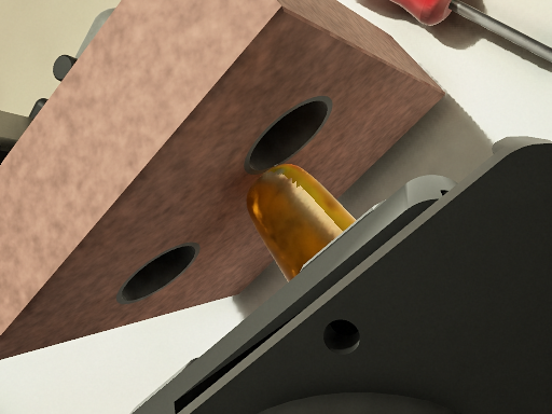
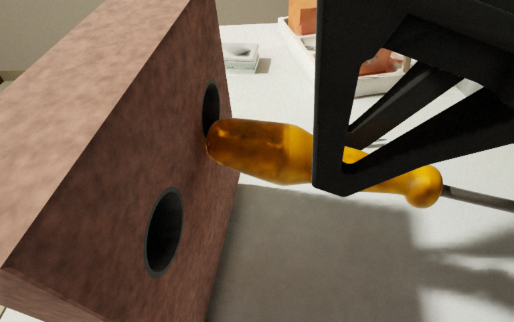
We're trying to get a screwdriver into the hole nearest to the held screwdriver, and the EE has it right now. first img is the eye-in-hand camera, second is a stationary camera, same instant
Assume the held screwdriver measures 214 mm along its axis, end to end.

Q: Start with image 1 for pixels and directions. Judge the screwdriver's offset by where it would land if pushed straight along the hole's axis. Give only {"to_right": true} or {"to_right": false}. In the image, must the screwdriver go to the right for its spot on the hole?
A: {"to_right": true}
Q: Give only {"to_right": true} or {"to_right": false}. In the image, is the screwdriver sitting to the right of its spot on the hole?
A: {"to_right": false}
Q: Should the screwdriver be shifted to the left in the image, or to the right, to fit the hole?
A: It should be shifted to the right.
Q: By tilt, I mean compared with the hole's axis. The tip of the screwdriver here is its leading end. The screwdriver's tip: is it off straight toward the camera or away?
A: Toward, by 9°.
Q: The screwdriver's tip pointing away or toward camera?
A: toward
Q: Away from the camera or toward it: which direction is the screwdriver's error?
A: Away from the camera.
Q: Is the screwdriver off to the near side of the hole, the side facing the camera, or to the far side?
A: far
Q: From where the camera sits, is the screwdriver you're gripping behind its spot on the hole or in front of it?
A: Behind
